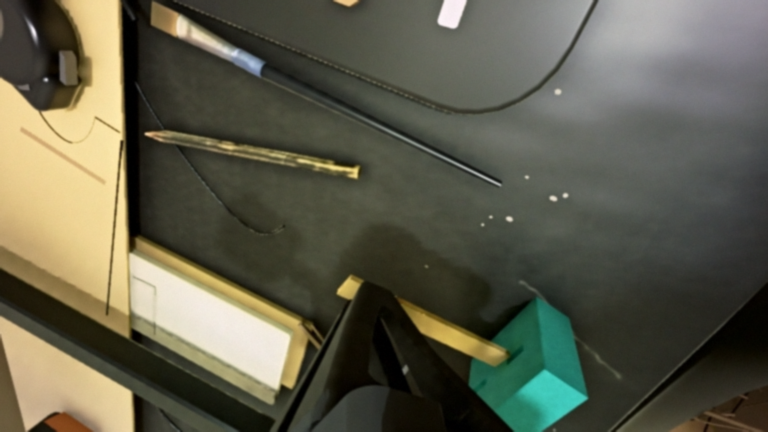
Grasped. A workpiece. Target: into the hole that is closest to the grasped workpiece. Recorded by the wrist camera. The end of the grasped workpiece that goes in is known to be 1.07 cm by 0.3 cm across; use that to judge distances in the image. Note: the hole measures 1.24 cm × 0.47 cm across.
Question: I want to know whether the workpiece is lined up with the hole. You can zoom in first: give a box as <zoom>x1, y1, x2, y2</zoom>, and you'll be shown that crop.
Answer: <zoom>420, 290, 540, 410</zoom>
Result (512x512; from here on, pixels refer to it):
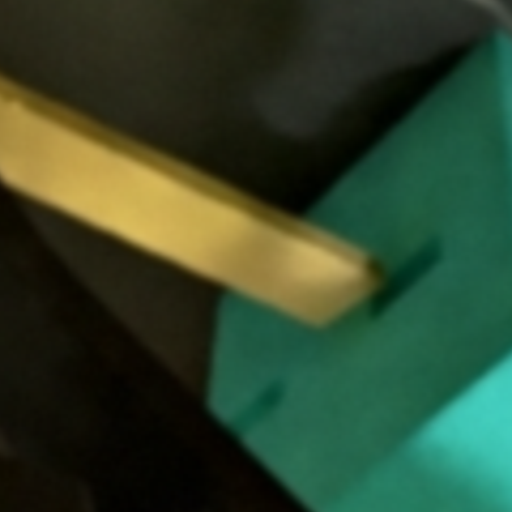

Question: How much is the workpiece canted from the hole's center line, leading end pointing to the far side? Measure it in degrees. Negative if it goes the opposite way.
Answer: +16

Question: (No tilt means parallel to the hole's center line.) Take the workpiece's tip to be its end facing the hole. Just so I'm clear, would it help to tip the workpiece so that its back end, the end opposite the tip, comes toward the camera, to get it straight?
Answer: No

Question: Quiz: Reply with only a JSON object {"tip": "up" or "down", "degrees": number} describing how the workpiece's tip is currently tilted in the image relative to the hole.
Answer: {"tip": "up", "degrees": 7}

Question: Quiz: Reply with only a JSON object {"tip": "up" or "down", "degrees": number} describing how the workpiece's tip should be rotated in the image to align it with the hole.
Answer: {"tip": "down", "degrees": 7}

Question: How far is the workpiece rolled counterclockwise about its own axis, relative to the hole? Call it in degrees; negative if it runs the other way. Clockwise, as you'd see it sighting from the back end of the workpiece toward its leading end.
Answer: -2

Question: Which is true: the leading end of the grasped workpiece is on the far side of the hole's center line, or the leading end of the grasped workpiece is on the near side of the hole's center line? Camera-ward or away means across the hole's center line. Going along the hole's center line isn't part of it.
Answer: Far side

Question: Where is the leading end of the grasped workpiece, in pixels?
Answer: (352, 295)

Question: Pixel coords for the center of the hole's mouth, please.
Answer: (405, 276)

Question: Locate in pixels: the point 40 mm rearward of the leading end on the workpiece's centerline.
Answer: (65, 157)

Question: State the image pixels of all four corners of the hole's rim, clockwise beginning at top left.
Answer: (370, 293), (441, 229), (442, 259), (370, 323)

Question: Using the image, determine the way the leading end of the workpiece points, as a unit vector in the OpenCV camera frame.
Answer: [0.85, 0.46, 0.24]

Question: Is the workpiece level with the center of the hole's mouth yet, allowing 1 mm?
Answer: Yes

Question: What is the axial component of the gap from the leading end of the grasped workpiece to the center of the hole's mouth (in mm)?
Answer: 0.9 mm

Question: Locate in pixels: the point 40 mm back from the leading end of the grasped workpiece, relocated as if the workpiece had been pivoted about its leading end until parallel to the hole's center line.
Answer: (57, 98)

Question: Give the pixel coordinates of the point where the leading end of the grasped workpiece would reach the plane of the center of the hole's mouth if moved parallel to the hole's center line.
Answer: (359, 299)

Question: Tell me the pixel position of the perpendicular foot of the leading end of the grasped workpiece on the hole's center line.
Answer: (398, 272)
